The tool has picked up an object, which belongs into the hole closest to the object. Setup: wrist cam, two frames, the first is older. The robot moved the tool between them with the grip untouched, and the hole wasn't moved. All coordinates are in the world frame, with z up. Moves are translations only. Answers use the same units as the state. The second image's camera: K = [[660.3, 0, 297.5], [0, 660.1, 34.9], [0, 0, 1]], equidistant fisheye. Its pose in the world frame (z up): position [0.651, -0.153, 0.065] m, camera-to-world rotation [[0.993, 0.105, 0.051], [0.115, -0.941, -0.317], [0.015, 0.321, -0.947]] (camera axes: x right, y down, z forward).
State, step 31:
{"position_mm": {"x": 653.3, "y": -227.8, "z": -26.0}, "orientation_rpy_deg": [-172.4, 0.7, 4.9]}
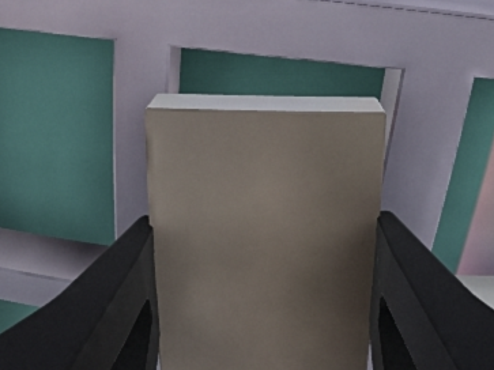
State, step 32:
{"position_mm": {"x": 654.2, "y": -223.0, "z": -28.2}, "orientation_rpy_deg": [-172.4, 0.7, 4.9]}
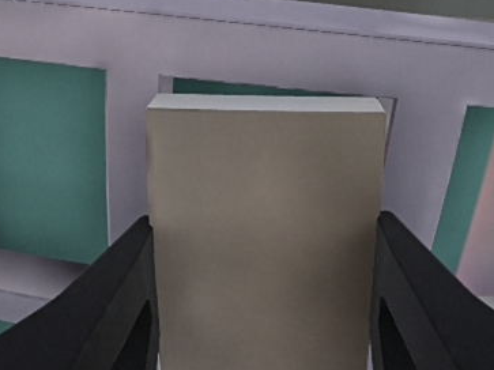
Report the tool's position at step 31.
{"x": 653.3, "y": -227.8, "z": -26.0}

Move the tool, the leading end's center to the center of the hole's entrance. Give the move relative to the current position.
{"x": -0.3, "y": -2.0, "z": -7.4}

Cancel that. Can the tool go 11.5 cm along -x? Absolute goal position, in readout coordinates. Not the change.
{"x": 539.2, "y": -223.0, "z": -28.2}

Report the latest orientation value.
[-172.4, 0.7, 4.9]
